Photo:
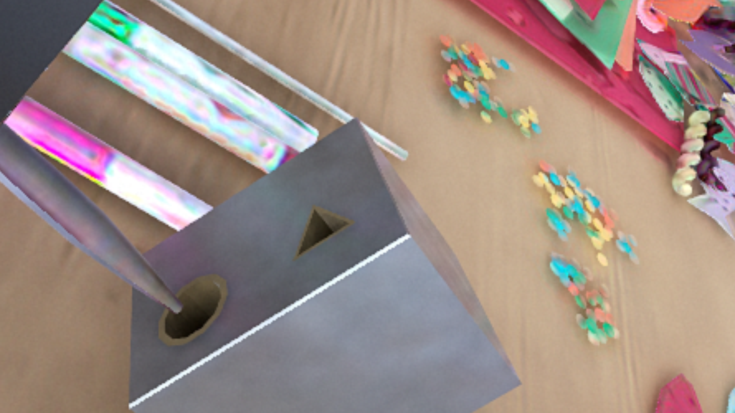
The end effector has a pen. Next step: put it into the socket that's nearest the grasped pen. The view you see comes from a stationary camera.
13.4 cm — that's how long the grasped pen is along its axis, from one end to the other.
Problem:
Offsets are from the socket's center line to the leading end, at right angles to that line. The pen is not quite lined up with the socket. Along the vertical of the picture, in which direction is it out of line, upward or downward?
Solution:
Downward

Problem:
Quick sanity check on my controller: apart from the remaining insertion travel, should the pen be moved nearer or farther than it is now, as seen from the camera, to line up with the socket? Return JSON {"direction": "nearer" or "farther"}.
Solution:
{"direction": "nearer"}

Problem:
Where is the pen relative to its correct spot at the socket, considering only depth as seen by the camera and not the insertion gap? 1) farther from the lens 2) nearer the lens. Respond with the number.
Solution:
1

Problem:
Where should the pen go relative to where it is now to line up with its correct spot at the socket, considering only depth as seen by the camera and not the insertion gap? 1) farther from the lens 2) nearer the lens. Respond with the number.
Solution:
2
